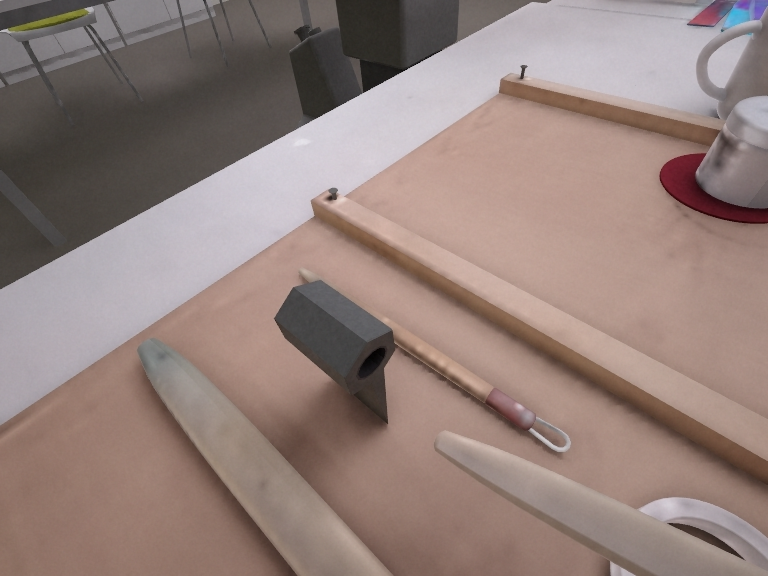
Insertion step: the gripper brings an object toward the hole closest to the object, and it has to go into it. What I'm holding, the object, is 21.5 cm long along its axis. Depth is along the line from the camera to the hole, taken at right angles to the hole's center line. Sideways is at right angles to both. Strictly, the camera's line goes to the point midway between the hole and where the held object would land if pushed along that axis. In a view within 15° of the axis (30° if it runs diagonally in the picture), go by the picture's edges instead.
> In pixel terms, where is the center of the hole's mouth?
(372, 362)

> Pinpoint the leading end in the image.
(437, 439)

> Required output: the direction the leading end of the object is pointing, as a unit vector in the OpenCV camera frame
[-0.83, -0.27, 0.49]

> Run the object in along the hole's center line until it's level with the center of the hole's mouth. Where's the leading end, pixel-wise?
(358, 375)

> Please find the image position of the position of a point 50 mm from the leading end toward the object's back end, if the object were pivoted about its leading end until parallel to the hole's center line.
(594, 567)

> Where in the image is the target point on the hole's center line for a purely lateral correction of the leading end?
(450, 422)

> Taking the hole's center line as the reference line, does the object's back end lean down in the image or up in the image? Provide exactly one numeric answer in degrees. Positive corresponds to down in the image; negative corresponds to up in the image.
-12

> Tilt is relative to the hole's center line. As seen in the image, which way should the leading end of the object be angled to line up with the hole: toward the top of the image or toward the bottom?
top

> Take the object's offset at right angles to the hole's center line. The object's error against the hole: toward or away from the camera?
Toward

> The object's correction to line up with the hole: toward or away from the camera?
Away
